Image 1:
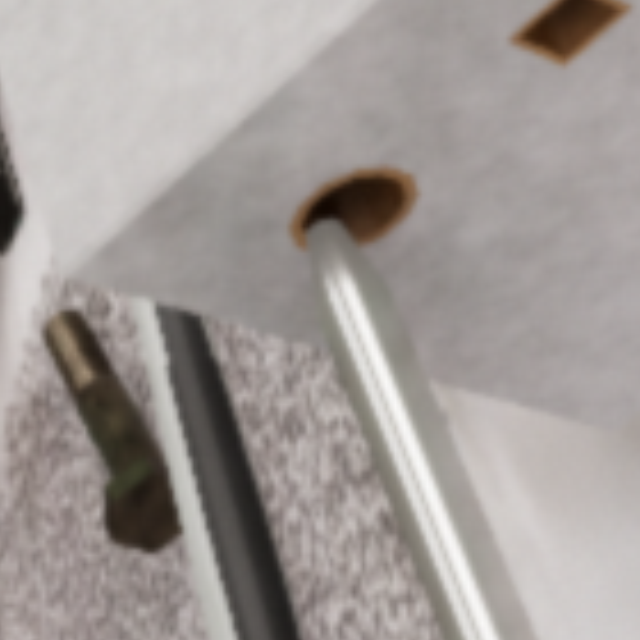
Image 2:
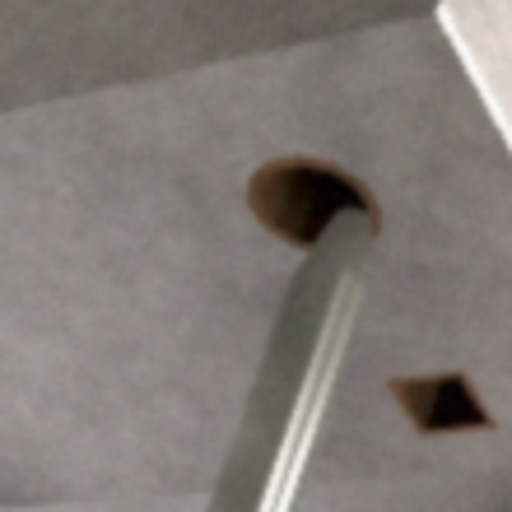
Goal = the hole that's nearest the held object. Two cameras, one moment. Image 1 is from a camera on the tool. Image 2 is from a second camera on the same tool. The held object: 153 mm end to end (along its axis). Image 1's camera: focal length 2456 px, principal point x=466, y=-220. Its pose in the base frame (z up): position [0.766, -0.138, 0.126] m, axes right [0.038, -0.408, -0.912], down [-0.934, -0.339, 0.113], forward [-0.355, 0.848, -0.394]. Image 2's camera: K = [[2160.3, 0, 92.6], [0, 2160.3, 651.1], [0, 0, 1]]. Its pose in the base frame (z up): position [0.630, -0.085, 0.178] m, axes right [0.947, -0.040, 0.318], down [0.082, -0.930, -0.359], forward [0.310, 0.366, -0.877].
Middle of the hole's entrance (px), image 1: x=354, y=211
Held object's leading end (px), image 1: x=323, y=230
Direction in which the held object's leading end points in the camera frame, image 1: [-0.36, -0.66, 0.66]
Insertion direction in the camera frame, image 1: [-0.36, -0.67, 0.64]
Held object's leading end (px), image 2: x=353, y=221
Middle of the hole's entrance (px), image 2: x=314, y=206
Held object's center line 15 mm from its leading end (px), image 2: x=287, y=410
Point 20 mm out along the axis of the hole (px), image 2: x=217, y=454
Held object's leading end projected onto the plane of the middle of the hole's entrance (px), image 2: x=364, y=193
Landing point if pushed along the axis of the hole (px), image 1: x=311, y=201
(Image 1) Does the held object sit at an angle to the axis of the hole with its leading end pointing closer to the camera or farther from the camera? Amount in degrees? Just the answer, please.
Farther, 1°
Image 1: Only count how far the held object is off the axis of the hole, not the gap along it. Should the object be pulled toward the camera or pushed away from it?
pushed
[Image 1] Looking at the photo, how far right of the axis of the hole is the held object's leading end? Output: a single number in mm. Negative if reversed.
-2.3
